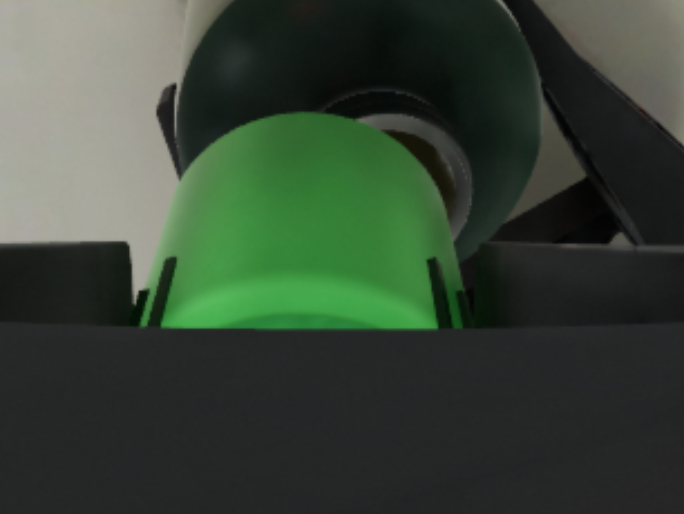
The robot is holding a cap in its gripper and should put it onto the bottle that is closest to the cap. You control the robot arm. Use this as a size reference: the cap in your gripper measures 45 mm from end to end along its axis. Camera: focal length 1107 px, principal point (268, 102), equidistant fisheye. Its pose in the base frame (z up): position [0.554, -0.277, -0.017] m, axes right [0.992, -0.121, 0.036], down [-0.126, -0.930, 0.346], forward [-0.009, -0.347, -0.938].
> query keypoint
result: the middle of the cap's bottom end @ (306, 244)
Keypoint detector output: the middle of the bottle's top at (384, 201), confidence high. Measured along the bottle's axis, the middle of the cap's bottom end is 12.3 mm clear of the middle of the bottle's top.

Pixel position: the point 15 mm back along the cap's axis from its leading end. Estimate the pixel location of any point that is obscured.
(304, 304)

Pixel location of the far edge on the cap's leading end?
(335, 361)

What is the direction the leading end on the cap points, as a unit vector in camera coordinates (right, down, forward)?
[0.05, -0.34, 0.94]

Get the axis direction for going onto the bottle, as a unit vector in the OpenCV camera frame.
[-0.04, -0.35, 0.94]

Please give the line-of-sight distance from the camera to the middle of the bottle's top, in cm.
15.4 cm

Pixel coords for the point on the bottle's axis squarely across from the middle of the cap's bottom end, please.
(397, 242)

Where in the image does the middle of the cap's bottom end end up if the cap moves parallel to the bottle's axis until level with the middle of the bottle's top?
(300, 203)

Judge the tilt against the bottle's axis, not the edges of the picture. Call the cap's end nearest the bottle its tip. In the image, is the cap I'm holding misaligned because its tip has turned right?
Yes

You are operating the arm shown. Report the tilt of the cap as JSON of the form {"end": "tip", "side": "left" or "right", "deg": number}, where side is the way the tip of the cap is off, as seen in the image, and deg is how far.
{"end": "tip", "side": "right", "deg": 5}

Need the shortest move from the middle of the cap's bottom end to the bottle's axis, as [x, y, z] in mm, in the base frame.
[11.6, -1.4, 0.0]

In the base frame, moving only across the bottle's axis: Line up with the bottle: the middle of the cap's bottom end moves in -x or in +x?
+x

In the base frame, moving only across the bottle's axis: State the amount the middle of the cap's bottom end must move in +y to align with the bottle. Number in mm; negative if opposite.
-1.4

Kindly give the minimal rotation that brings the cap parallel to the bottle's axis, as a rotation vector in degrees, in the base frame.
[1, 5, 0]
